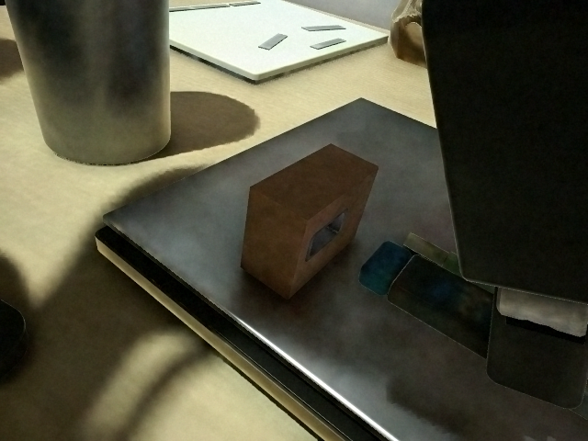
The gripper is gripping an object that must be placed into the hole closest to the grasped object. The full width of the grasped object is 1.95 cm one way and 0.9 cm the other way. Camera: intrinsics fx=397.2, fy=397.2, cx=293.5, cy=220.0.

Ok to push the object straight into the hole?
No. Twist the object 4° clockwise, as seen from its rear end. Then slide it straight in.
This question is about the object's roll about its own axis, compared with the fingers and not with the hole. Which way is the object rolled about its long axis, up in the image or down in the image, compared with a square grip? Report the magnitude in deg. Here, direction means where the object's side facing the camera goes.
9° down
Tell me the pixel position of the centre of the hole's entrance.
(327, 234)
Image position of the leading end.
(370, 259)
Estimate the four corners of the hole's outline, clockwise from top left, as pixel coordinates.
(314, 236), (345, 211), (338, 232), (308, 258)
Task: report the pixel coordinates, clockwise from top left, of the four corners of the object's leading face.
(386, 236), (380, 253), (354, 283), (359, 265)
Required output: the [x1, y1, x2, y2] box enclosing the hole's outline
[308, 211, 345, 258]
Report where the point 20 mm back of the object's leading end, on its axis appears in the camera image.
(425, 289)
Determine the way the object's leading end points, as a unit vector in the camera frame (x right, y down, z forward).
[-0.79, -0.45, 0.41]
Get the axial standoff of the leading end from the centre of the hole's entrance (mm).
17.8
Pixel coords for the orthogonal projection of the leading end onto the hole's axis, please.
(370, 259)
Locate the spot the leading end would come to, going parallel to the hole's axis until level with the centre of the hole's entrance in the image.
(327, 234)
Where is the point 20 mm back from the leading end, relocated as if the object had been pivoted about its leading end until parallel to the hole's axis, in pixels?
(424, 290)
